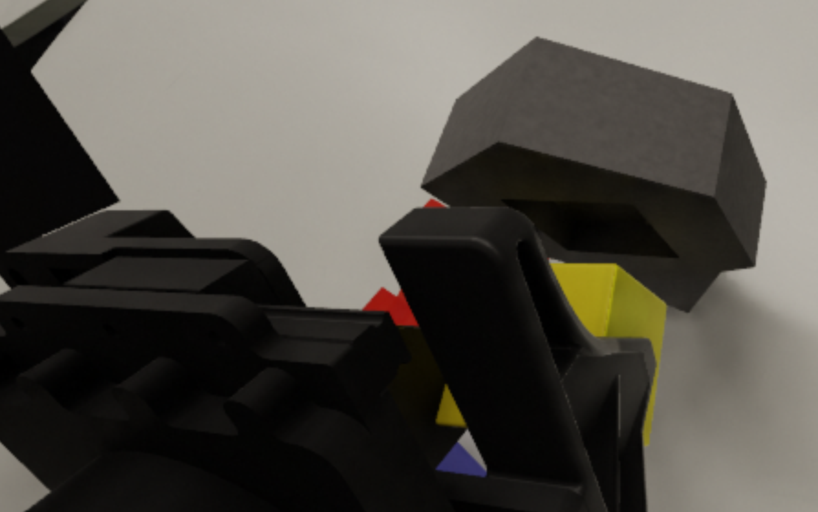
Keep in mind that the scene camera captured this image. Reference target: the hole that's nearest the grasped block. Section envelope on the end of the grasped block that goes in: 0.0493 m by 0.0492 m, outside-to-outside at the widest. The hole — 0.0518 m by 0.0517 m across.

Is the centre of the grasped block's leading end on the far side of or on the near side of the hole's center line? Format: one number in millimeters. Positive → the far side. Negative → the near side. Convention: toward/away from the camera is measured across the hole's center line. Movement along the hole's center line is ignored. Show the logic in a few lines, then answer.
Leading end at [579, 283], hole at [595, 230]
Gap along the axis ≈ 23.0 mm
Pushed straight in, it lands at [595, 223]
Its miss has a component of 7.3 px to the near side
Scale that way ≈ 0.87 px/mm
Offset = 7.3 / 0.87 = 8.4 mm
=> -8.4
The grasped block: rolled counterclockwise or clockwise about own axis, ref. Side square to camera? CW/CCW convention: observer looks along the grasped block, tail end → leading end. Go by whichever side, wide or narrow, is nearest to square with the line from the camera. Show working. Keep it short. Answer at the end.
Across its leading end, its midline runs from [517, 282] to [645, 285]
Square to the camera, that would run from [506, 272] to [649, 294]
So it's rolled about 29° counterclockwise
=> Counterclockwise
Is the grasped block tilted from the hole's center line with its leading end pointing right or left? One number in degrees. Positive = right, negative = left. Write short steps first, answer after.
Leading end at [579, 283]
10 mm back along its center line: [574, 312]
If it were straight, that would be at [572, 311]
The difference has a component of 2.0 px right
At about 2.98 px/mm, that's 2.0 / 2.98 = 0.7 mm
Its tail end leans asin(0.7 / 10) = 4° that way, so its leading end points left
=> -4
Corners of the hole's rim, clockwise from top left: [498, 198], [632, 203], [680, 258], [567, 250]
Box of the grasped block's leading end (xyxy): [476, 260, 668, 303]
